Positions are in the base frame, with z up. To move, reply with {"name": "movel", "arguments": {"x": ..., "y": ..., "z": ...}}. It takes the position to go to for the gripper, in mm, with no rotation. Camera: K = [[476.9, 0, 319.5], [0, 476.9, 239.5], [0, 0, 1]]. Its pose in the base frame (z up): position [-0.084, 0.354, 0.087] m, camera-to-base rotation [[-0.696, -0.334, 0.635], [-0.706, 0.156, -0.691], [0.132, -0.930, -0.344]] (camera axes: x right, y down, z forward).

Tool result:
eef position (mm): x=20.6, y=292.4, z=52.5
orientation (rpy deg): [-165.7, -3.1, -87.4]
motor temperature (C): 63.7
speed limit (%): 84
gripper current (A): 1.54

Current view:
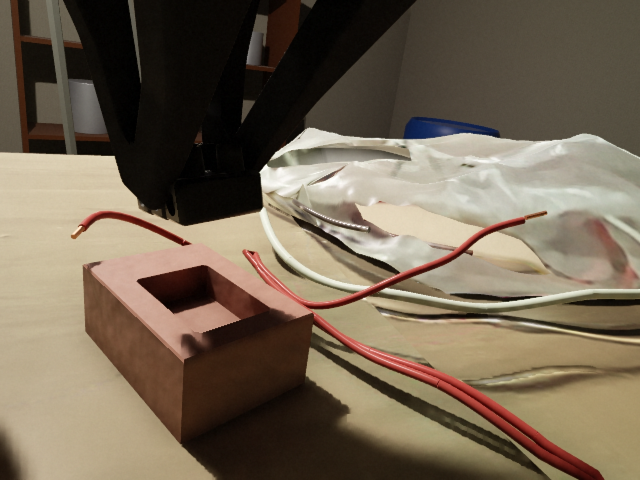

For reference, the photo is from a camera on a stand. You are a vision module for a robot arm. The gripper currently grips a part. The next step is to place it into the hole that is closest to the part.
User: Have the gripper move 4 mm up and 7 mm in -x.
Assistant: {"name": "movel", "arguments": {"x": 13.6, "y": 292.4, "z": 56.5}}

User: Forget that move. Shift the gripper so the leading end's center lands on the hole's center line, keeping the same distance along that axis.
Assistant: {"name": "movel", "arguments": {"x": 21.8, "y": 289.4, "z": 52.5}}
